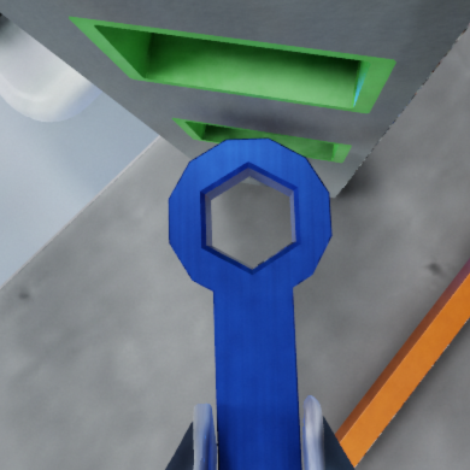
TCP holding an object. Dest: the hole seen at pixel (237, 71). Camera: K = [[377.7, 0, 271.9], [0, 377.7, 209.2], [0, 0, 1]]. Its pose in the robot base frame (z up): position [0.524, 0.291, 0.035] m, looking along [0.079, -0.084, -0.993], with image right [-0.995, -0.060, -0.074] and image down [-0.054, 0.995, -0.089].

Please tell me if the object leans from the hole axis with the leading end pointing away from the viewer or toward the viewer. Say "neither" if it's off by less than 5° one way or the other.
neither
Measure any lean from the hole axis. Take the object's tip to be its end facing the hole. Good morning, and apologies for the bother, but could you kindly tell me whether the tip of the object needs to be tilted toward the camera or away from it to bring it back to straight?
Toward
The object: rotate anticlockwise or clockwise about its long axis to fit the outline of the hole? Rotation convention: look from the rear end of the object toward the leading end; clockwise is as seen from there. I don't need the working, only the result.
anticlockwise
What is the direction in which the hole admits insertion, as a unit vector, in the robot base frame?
[-0.12, -0.99, 0.00]
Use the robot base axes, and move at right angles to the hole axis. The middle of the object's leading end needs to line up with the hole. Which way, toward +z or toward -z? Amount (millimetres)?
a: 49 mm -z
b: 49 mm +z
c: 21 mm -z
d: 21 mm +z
d
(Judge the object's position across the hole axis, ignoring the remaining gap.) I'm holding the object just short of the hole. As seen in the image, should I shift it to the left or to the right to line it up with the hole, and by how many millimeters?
To the left, 4 mm
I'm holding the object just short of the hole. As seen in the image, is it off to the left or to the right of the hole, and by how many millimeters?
To the right, 4 mm
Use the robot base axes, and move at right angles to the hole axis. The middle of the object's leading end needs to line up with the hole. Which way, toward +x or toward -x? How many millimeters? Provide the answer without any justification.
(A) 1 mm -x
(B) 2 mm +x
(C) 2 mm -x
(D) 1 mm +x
A
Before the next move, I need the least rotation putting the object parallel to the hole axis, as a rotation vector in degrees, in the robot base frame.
[-1, 0, -13]
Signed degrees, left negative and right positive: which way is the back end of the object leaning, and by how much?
+12.4°
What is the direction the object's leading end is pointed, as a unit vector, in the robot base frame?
[0.11, -0.99, -0.01]
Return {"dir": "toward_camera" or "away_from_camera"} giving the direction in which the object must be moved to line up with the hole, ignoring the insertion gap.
{"dir": "toward_camera"}
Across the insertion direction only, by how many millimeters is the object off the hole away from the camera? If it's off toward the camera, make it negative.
+21 mm
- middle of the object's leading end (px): (248, 145)
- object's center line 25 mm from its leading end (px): (253, 275)
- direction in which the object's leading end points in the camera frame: [-0.05, -0.99, 0.10]
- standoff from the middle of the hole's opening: 5 mm
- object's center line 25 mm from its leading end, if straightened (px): (224, 272)
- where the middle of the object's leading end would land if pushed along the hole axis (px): (252, 120)
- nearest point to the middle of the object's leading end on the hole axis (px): (231, 106)
